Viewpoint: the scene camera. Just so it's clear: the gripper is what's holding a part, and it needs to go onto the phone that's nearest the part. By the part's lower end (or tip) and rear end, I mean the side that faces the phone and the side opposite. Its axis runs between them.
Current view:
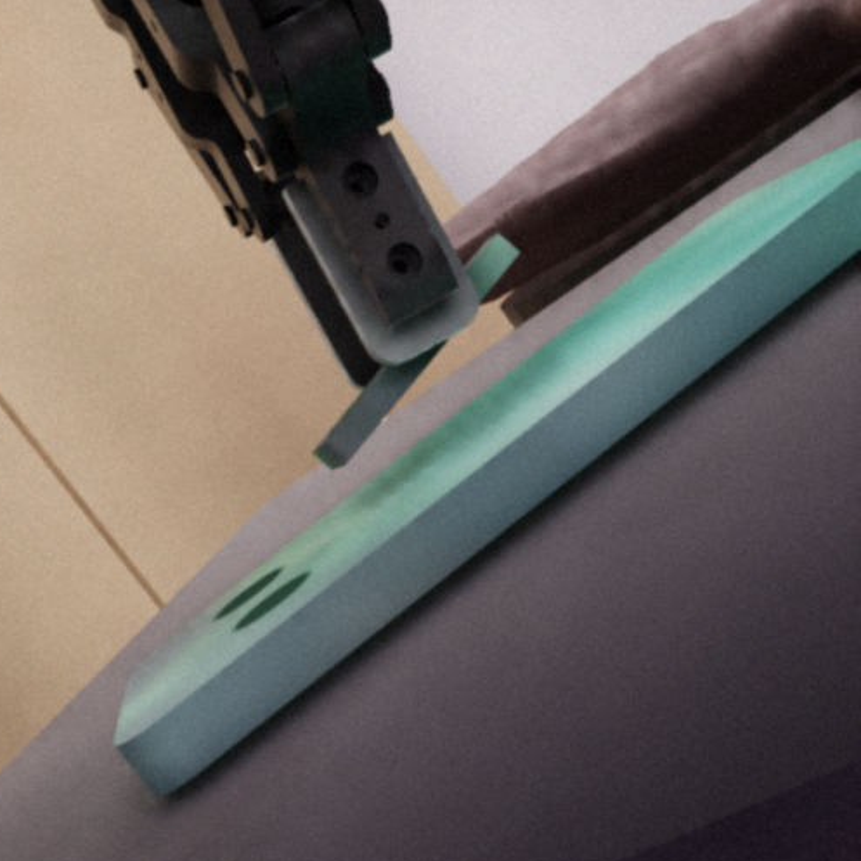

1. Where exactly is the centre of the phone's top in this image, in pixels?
(482, 422)

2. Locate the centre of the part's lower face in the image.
(430, 355)

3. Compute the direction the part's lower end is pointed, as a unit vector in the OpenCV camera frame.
[0.77, 0.64, 0.08]

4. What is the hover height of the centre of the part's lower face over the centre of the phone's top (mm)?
15.7 mm

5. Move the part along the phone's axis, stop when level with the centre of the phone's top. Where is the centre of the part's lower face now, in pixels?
(476, 418)

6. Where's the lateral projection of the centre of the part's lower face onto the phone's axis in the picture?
(434, 356)

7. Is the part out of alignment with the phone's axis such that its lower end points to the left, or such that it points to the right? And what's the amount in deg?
right, 13 degrees

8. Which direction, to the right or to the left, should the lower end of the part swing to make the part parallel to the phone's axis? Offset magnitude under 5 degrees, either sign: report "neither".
left

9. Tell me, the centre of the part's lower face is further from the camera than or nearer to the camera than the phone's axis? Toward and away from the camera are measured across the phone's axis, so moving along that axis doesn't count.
further

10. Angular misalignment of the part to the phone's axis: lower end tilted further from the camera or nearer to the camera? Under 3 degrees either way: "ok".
ok
